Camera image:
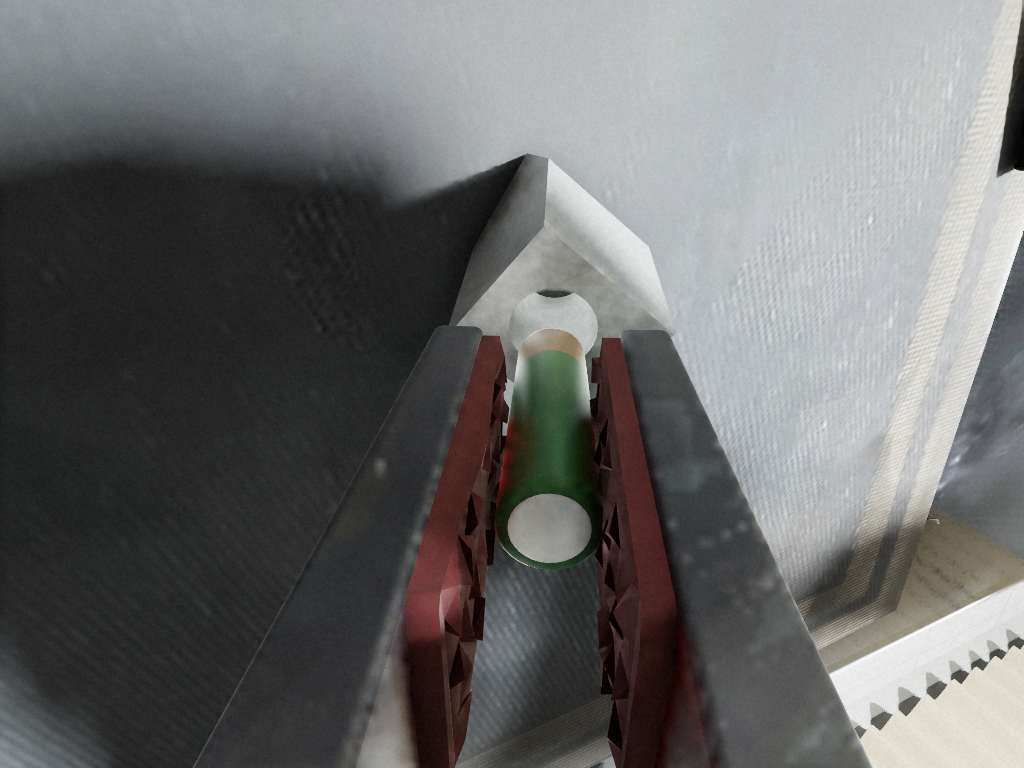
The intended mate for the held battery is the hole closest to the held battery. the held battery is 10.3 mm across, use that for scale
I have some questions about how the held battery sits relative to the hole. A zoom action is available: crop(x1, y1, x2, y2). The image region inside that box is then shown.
crop(430, 220, 790, 580)
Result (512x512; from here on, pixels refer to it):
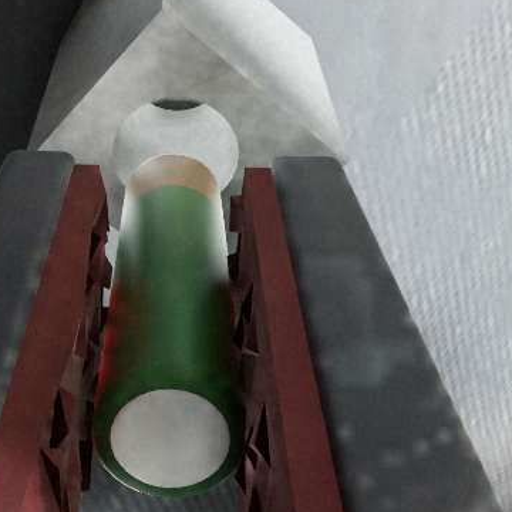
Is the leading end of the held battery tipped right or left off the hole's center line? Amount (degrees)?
0 deg
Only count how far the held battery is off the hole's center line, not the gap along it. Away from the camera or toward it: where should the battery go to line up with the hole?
Toward it
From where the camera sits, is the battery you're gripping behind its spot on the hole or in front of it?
Behind
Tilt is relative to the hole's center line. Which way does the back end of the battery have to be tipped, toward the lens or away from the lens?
Away from the lens
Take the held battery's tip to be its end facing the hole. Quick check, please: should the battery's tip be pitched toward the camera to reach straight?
Yes
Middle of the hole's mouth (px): (175, 155)
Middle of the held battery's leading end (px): (172, 192)
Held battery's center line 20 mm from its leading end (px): (171, 273)
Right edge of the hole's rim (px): (238, 156)
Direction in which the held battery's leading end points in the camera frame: [0.06, -0.40, 0.91]
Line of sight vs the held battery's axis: 21 deg
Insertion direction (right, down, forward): [0.07, -0.55, 0.83]
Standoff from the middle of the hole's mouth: 4.7 mm
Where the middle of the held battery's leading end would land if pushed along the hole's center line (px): (173, 172)
